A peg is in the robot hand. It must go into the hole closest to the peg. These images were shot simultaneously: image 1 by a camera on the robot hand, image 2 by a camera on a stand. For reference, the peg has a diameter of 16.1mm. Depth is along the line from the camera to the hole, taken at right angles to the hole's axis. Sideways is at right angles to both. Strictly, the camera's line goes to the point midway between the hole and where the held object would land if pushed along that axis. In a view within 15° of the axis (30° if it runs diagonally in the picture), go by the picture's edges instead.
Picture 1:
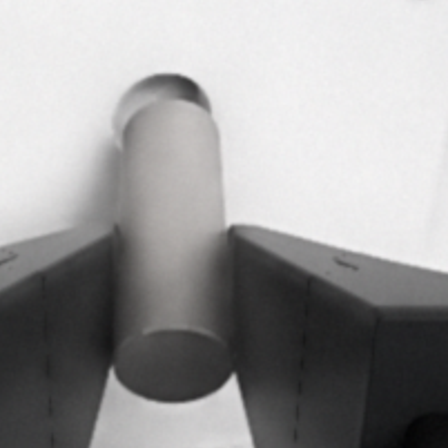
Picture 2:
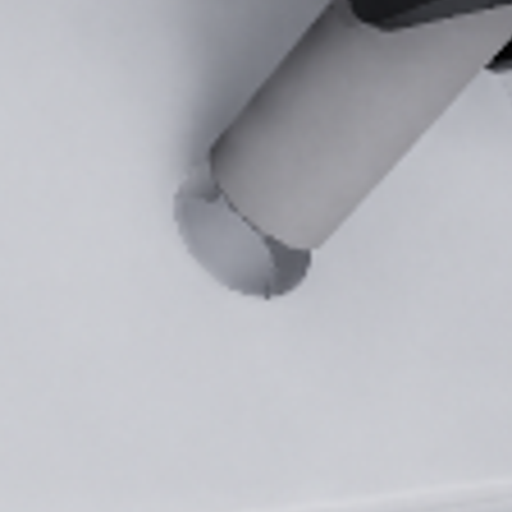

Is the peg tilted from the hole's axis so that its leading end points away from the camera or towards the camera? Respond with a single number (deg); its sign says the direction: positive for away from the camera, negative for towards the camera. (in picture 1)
-4

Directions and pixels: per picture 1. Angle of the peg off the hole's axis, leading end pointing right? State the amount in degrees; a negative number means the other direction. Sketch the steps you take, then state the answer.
Leading end at (171, 137)
30 mm back along its center line: (172, 265)
If it were straight, that would be at (224, 230)
The difference has a component of 62.2 px left
At about 7.06 px/mm, that's 62.2 / 7.06 = 8.8 mm
Its rear end leans asin(8.8 / 30) = 17° that way, so its leading end points right
=> 17
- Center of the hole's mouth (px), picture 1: (162, 120)
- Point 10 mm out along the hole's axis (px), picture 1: (177, 147)
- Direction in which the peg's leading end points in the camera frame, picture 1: [0.01, -0.68, 0.73]
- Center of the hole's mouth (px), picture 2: (244, 227)
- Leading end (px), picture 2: (265, 196)
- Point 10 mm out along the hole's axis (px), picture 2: (291, 177)
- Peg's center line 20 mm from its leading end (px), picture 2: (382, 62)
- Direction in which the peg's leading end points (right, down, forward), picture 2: [-0.55, 0.67, 0.50]
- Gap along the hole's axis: 5.4 mm
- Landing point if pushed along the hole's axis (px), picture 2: (241, 223)
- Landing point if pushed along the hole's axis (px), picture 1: (163, 124)
